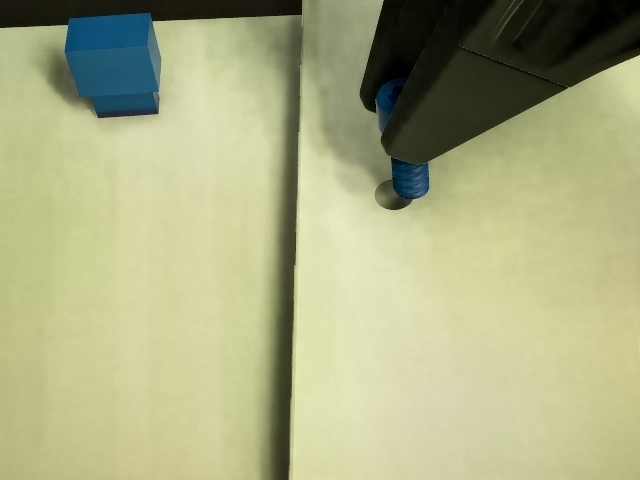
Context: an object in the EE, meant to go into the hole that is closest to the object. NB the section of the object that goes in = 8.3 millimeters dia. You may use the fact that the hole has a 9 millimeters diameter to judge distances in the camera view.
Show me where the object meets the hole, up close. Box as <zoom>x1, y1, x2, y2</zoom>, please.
<zoom>330, 140, 470, 280</zoom>
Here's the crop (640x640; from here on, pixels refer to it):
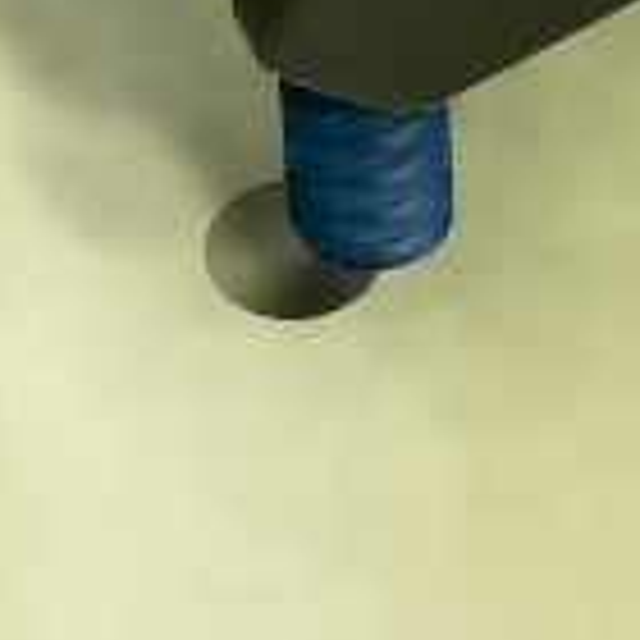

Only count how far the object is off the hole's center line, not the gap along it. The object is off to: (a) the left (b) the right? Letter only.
b

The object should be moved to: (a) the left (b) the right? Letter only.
a

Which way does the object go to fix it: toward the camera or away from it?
Away from the camera, 1 mm.

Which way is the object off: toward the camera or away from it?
Toward the camera, 1 mm.

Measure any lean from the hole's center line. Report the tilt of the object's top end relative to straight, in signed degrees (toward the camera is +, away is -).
-4°

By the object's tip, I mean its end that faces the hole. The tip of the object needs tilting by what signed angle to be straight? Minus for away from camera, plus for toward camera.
-4°
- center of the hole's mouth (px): (292, 247)
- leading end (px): (371, 215)
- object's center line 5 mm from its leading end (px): (367, 146)
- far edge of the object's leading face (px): (369, 155)
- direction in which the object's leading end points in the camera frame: [0.10, 0.65, 0.75]
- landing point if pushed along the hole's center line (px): (371, 258)
